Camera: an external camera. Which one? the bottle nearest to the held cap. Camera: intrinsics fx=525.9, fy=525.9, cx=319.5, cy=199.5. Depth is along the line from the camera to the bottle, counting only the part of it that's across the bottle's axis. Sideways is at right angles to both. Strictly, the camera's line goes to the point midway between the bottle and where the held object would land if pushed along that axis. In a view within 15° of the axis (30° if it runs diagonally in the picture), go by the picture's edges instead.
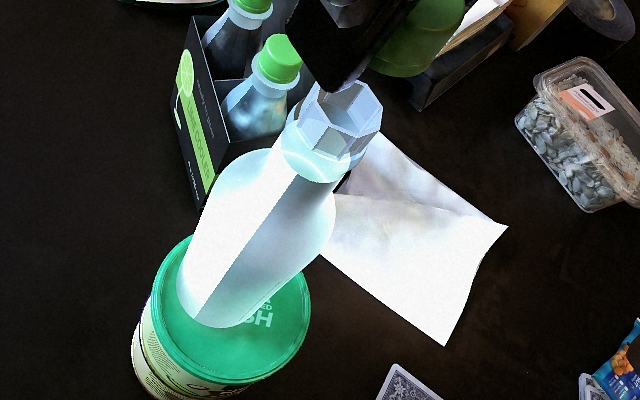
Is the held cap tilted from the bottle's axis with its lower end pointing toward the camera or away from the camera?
away

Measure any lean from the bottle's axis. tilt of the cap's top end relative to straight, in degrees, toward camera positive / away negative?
+3°

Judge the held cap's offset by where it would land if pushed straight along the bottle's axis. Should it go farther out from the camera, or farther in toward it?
Farther in toward the camera, 6.5 mm.

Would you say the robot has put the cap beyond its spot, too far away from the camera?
Yes
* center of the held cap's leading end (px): (385, 33)
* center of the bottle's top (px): (348, 104)
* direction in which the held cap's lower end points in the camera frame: [-0.33, 0.43, 0.84]
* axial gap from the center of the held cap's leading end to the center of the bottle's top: 20.9 mm
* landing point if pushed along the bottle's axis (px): (350, 85)
